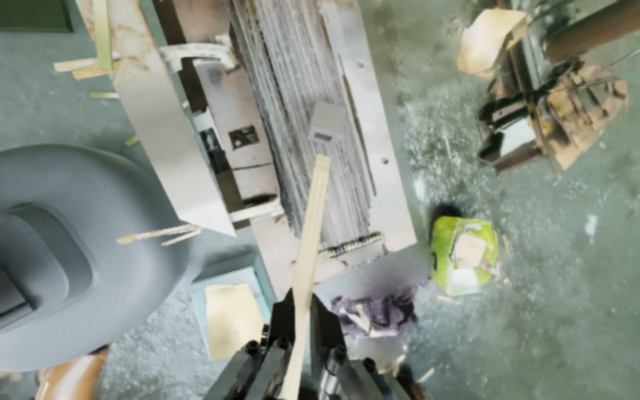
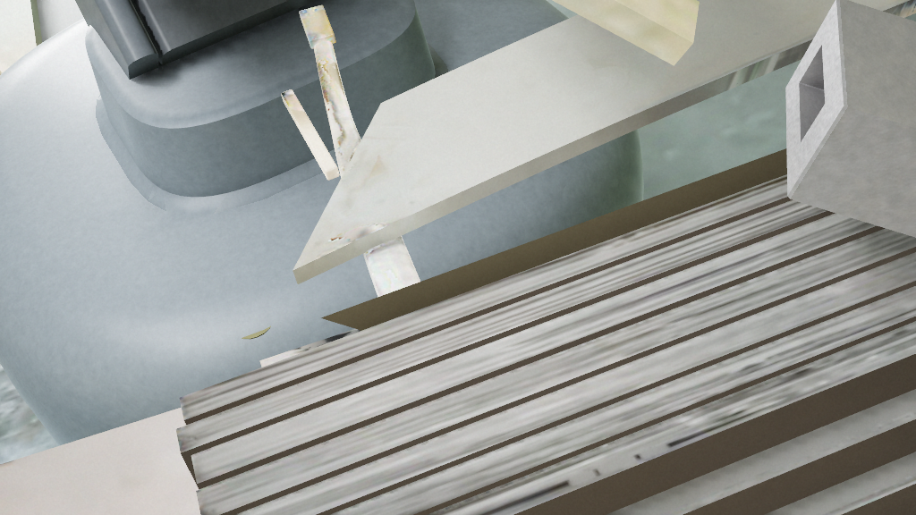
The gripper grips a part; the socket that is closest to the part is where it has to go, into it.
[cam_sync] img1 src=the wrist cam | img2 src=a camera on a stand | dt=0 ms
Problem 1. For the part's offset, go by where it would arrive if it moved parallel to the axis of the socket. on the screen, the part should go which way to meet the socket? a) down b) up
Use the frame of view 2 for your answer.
a
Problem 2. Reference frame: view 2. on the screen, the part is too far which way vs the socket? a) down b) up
b
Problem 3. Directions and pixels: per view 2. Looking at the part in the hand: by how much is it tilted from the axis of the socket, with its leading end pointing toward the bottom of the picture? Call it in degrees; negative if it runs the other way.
11
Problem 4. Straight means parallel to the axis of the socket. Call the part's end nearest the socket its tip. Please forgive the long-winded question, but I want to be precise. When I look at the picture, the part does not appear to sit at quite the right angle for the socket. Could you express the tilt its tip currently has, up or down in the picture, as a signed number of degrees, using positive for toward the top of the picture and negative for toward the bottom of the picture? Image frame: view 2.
-11°
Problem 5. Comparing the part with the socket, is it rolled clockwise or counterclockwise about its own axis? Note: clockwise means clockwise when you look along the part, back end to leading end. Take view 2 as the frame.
counterclockwise
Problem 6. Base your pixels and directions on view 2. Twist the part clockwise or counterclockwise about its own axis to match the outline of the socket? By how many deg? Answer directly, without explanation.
2 deg clockwise
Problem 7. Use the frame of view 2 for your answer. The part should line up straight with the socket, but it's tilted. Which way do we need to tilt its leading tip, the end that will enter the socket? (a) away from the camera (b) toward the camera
b
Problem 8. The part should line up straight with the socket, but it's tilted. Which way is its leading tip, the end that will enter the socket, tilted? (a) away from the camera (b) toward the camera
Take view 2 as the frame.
a
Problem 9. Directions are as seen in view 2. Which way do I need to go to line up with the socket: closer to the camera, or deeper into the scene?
Deeper into the scene.
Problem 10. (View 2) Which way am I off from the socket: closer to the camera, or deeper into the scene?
Closer to the camera.
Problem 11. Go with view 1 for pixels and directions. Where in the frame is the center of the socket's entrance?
[322, 137]
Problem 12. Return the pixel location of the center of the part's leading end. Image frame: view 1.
[323, 157]
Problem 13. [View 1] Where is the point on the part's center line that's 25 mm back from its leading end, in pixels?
[319, 177]
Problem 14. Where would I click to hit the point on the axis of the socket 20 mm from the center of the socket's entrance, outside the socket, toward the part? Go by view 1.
[320, 153]
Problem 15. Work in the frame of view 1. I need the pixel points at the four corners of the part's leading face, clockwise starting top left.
[316, 153], [330, 157], [329, 161], [315, 157]
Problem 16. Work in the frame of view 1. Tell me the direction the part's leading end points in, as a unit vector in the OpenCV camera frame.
[0.13, -0.85, 0.51]
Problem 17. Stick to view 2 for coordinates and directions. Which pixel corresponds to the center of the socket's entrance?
[811, 92]
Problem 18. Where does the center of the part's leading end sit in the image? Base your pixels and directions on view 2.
[687, 34]
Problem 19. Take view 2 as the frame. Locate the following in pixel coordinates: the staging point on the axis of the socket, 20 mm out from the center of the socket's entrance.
[710, 61]
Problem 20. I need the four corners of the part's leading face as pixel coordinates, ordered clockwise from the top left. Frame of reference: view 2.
[699, 1], [694, 43], [676, 67], [681, 24]
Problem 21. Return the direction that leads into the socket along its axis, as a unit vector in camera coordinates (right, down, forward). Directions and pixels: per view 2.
[0.96, 0.29, 0.05]
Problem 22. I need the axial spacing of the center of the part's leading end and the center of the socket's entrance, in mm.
26.7
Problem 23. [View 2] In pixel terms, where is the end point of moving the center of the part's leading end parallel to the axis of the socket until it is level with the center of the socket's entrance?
[826, 76]
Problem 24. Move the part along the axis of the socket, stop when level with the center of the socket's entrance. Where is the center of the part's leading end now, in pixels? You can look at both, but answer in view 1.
[326, 134]
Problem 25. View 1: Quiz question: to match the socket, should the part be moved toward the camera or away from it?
Away from it
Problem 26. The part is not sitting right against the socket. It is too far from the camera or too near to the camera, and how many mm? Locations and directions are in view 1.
Too near to the camera, by 5.4 mm.
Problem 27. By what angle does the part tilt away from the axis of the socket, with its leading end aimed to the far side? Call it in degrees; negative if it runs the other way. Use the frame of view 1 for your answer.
12
